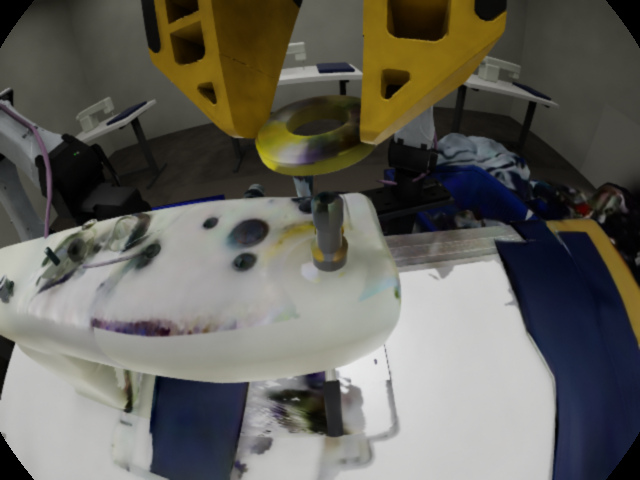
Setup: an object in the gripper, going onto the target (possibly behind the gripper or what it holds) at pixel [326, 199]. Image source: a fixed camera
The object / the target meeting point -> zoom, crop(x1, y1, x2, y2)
crop(250, 80, 460, 290)
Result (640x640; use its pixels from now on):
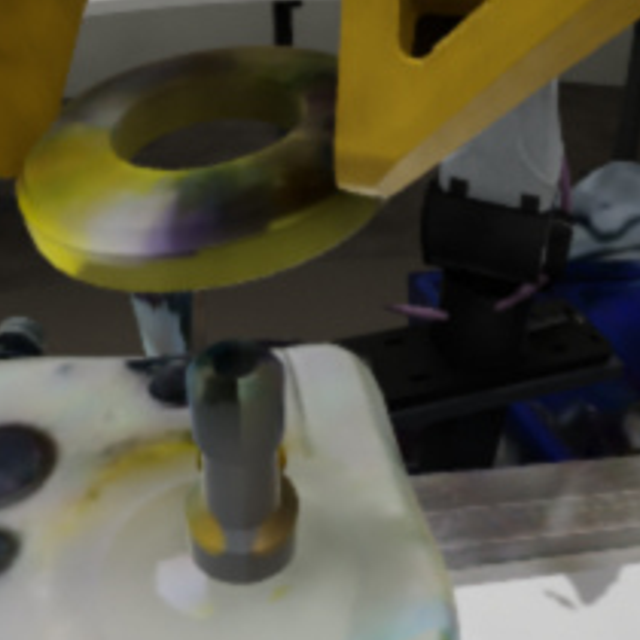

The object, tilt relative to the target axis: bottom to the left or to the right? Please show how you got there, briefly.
Bottom at (217, 168)
10 mm back along its center line: (201, 75)
If it were straight, that would be at (210, 68)
The difference has a component of 8.8 px to the left
At about 11.53 px/mm, that's 8.8 / 11.53 = 0.8 mm
Its top leans asin(0.8 / 10) = 5° that way, so its bottom points to the right
=> right

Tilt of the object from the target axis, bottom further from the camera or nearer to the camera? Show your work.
Bottom at (217, 168)
10 mm back along its center line: (201, 75)
If it were straight, that would be at (210, 68)
The difference has a component of 5.2 px nearer to the camera
At about 3.05 px/mm, that's 5.2 / 3.05 = 1.7 mm
Its top leans asin(1.7 / 10) = 10° that way, so its bottom points further from the camera
=> further

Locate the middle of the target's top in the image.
(233, 363)

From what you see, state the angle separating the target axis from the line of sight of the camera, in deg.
53

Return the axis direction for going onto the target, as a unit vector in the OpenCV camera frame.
[0.07, 0.69, 0.72]

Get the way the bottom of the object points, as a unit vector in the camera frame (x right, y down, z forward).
[0.14, 0.55, 0.83]

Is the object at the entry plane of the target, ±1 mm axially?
no

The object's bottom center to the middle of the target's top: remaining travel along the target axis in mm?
23.5 mm

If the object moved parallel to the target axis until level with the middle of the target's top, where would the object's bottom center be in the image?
(230, 363)
